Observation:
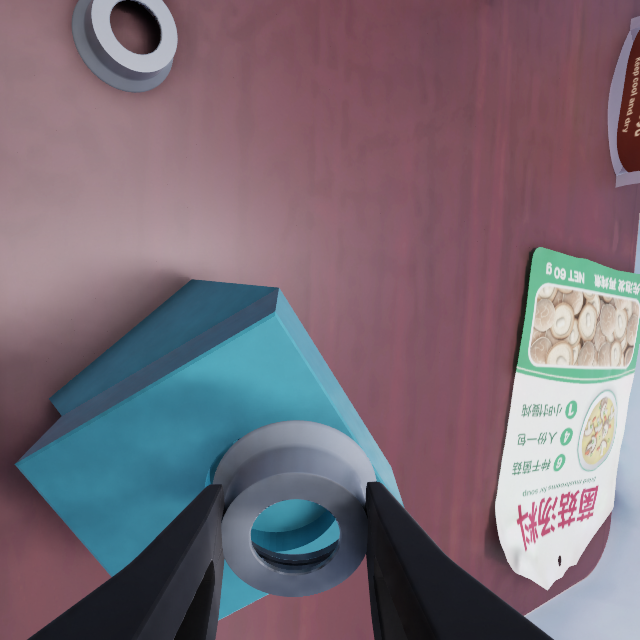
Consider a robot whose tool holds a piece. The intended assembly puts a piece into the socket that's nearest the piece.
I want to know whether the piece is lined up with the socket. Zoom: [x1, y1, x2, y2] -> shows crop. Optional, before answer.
[100, 190, 480, 570]
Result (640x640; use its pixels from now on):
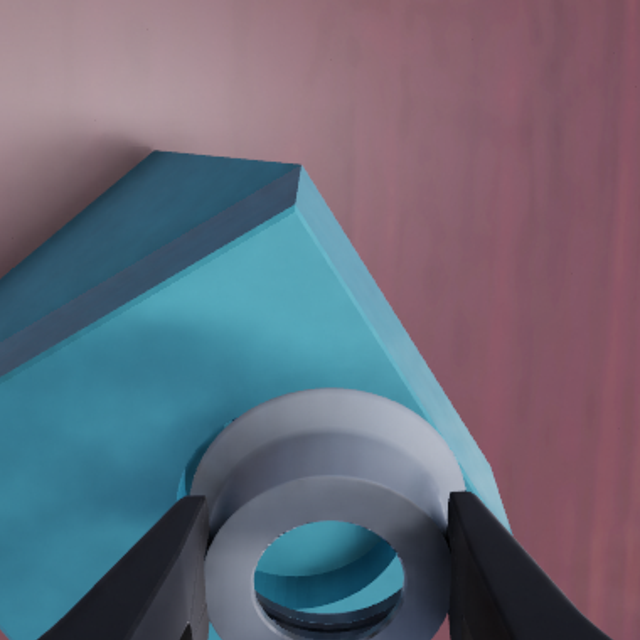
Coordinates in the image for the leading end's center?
(328, 509)
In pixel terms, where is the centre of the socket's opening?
(294, 510)
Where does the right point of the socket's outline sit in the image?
(410, 513)
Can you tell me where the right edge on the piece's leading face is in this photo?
(465, 512)
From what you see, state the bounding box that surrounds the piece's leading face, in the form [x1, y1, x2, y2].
[190, 386, 465, 621]
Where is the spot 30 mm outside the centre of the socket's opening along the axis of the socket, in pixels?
(285, 634)
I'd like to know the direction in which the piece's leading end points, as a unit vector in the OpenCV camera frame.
[-0.05, -0.31, 0.95]
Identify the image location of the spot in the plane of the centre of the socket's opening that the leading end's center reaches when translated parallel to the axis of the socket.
(329, 412)
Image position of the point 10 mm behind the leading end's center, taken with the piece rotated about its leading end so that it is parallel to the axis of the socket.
(328, 555)
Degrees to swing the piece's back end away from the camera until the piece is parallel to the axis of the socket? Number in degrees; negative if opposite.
-2
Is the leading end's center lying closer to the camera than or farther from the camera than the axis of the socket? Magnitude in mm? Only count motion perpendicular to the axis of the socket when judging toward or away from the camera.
19.0 mm closer
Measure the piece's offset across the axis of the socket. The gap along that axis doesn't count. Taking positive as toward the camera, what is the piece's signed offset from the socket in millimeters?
+19.0 mm
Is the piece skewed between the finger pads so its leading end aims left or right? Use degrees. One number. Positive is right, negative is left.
-1
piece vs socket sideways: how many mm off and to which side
5.4 mm, right
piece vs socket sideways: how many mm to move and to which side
5.4 mm, left
